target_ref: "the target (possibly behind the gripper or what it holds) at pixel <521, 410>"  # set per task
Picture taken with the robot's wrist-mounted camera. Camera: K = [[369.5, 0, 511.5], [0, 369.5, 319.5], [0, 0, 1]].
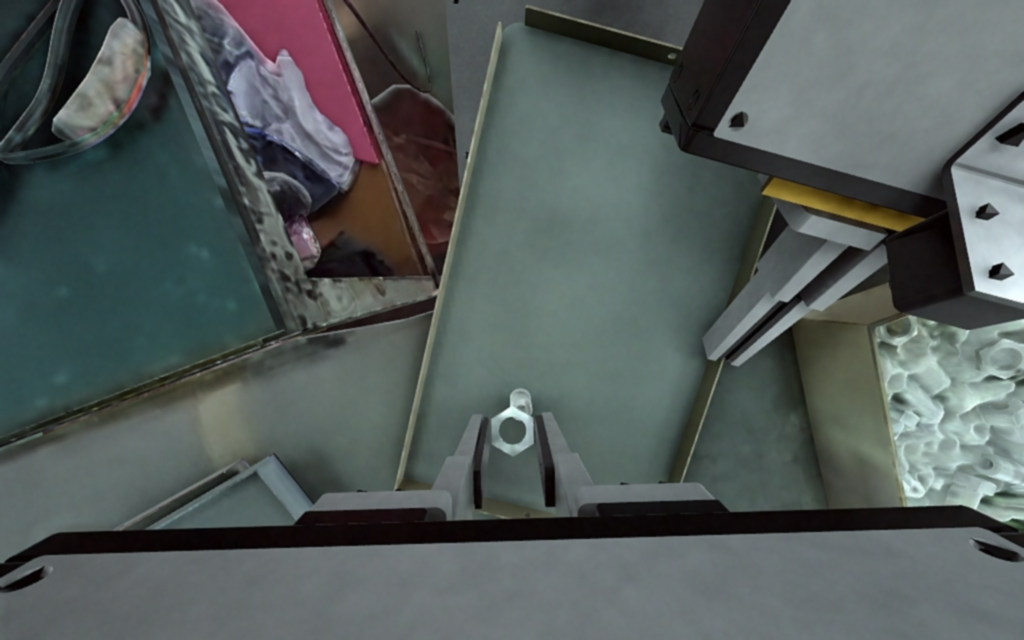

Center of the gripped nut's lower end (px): (512, 430)
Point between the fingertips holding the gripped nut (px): (512, 429)
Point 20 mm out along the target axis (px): (522, 427)
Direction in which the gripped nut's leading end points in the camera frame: [0.02, 0.21, 0.98]
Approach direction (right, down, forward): [0.00, -0.13, 0.99]
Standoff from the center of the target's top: 28.0 mm
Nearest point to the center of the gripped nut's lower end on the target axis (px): (522, 435)
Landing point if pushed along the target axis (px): (512, 406)
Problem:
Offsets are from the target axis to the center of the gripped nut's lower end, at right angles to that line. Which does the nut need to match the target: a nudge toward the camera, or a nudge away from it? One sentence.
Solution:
It needs a nudge away from the camera.
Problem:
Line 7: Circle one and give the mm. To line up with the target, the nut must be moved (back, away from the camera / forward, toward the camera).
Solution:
Back, away from the camera, 2.4 mm
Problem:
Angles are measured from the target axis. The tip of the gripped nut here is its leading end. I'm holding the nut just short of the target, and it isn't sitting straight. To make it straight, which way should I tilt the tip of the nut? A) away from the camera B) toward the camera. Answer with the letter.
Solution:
B
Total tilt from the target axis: 19 degrees
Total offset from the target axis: 4.9 mm
